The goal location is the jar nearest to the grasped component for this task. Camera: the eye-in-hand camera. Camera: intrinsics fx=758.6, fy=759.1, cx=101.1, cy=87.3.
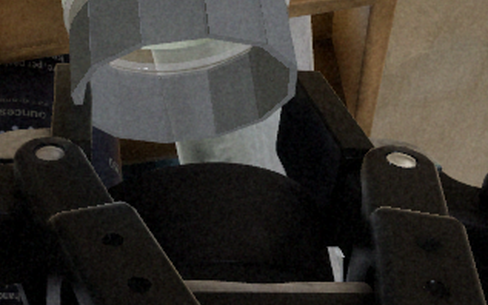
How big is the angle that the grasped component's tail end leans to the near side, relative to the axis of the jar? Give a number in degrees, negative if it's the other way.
12
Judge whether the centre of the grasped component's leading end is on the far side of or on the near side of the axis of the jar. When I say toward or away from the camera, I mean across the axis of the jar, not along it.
Far side
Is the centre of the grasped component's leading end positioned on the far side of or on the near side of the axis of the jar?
Far side
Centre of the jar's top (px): [185, 95]
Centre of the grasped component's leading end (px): [196, 231]
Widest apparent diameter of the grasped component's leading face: 244 px
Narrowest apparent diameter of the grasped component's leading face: 124 px
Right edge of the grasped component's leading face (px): [320, 219]
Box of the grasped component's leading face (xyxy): [75, 161, 319, 285]
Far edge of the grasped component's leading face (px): [202, 285]
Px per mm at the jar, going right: 5.3
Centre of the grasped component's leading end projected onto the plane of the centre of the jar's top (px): [186, 139]
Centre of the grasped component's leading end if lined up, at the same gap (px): [196, 195]
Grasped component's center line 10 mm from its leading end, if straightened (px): [201, 280]
